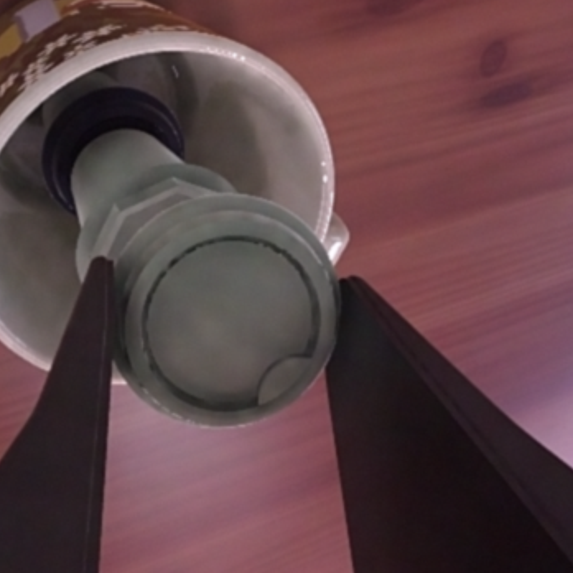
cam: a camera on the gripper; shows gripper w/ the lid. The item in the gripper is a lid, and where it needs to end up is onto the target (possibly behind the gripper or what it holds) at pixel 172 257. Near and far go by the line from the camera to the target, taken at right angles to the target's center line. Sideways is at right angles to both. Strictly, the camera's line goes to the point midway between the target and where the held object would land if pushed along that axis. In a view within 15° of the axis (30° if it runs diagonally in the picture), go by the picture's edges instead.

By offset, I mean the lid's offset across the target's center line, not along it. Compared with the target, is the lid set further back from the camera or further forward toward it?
Further forward
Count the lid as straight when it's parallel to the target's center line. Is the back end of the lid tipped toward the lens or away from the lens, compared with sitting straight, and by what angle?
Toward the lens, 22°
